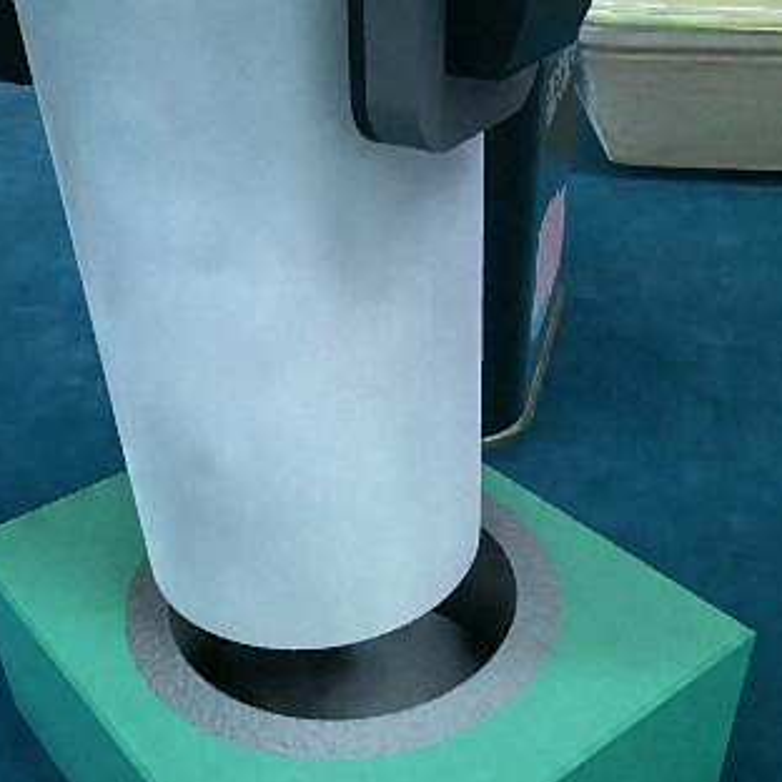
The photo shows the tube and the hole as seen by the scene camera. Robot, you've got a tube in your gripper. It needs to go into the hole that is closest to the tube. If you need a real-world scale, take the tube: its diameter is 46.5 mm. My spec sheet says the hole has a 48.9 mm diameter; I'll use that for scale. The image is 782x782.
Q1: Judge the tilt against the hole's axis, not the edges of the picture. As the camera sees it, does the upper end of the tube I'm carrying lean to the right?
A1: No
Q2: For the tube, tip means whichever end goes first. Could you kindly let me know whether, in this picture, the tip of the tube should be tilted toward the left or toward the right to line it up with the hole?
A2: The tip should be tilted toward the left.
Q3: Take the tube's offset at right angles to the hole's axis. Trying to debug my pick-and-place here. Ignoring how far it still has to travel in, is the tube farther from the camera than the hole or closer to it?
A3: Farther
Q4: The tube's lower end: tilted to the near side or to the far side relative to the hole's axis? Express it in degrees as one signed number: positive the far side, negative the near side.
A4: +1
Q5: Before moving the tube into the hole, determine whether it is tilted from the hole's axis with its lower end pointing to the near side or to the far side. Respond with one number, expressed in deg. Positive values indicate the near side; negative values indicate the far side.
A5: -1
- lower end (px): (314, 528)
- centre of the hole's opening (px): (342, 587)
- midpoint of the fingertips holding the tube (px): (222, 41)
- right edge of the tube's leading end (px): (478, 514)
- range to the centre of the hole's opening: 15.0 cm
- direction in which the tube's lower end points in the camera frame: [0.07, 0.79, 0.61]
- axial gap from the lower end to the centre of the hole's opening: 0.64 cm
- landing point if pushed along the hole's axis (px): (317, 563)
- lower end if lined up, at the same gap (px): (340, 552)
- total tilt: 2°
